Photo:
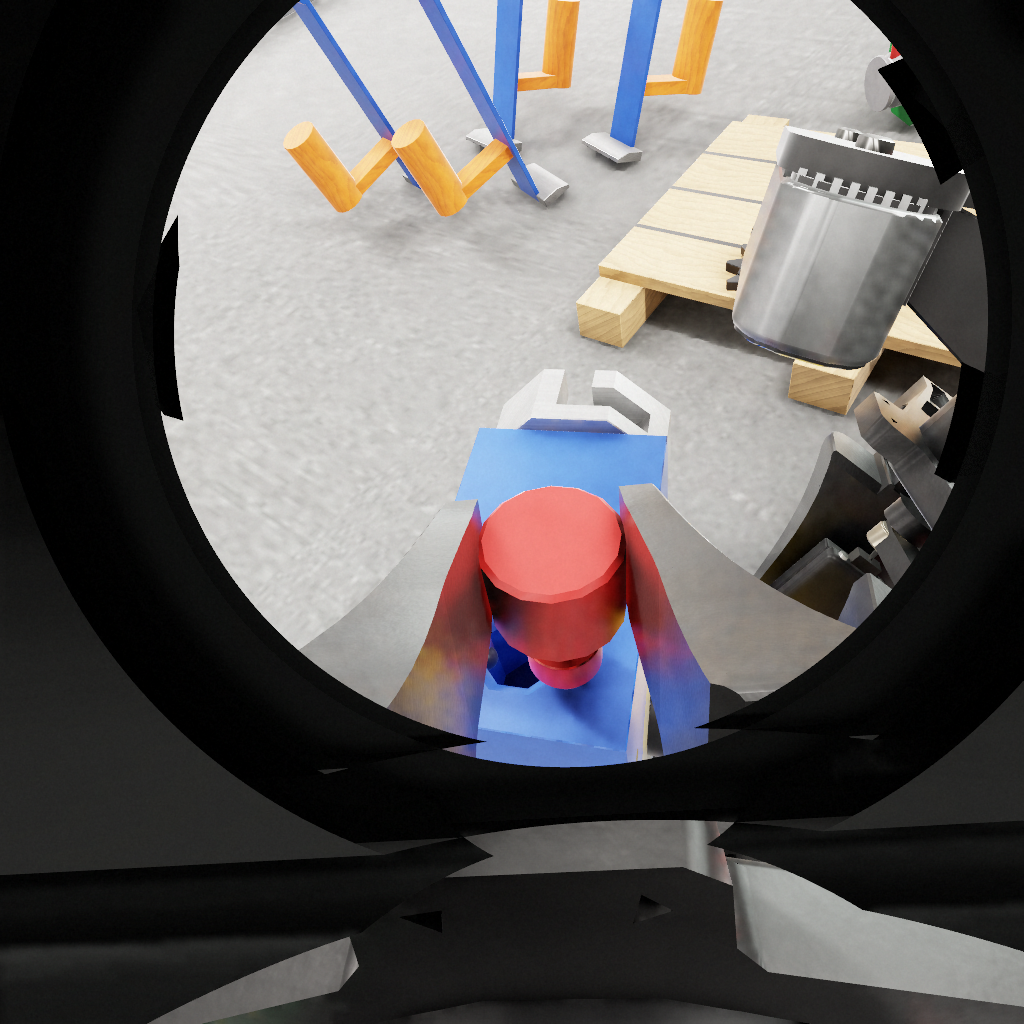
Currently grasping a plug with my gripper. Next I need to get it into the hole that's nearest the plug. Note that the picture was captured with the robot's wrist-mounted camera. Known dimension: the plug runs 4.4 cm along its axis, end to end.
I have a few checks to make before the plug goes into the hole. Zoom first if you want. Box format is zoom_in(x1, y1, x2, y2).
zoom_in(400, 470, 750, 820)
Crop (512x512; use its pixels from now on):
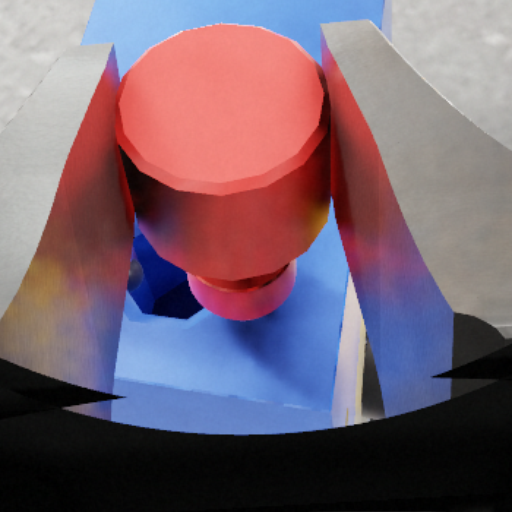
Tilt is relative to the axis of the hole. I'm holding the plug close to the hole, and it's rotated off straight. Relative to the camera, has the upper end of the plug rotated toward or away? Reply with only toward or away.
away
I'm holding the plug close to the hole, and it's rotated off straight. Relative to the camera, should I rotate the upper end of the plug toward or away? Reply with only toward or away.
toward
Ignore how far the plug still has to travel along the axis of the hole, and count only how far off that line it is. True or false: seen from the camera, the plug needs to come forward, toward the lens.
False
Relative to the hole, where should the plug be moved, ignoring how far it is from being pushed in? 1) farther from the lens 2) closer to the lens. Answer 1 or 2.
1
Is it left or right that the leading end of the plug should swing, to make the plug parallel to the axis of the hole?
Right
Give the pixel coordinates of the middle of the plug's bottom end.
(243, 284)
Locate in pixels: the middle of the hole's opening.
(174, 259)
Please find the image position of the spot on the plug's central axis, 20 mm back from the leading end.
(234, 210)
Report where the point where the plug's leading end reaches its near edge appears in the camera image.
(257, 323)
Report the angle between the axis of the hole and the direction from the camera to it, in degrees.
29
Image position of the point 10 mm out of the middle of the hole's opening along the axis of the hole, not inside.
(163, 228)
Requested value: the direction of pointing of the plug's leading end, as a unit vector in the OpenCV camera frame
[0.12, 0.66, 0.74]
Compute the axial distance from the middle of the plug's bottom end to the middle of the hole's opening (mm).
2.1
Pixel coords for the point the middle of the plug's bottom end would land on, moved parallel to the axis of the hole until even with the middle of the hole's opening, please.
(245, 290)
